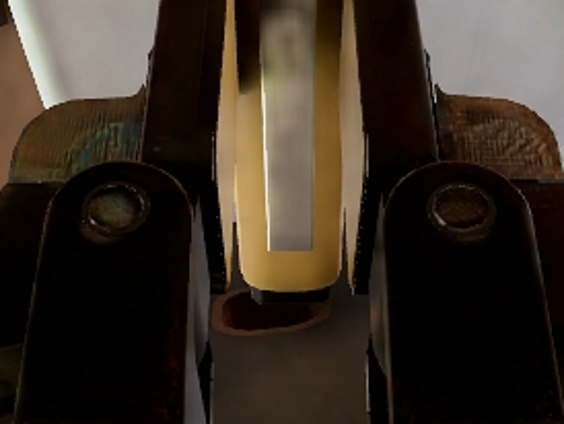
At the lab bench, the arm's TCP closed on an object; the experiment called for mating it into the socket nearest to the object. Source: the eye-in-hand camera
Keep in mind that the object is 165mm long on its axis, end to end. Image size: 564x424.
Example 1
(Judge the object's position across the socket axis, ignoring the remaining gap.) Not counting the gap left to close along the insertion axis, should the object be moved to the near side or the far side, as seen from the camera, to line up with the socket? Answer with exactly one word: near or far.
far
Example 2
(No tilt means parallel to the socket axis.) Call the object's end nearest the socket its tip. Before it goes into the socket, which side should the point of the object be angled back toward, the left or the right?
It should be angled back toward the right.
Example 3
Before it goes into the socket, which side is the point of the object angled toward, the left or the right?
It's angled toward the left.
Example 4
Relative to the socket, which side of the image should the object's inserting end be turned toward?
Right
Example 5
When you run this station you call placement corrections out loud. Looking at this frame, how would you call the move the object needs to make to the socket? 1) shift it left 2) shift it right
1
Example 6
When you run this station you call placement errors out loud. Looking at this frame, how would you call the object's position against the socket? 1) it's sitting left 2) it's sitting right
2
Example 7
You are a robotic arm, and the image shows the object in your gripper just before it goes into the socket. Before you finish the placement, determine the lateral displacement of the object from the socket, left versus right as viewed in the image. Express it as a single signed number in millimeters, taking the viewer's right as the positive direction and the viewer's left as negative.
+3.6 mm
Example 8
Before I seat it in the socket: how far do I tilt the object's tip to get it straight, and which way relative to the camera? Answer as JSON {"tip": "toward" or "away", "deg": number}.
{"tip": "toward", "deg": 14}
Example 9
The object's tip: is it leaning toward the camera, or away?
away
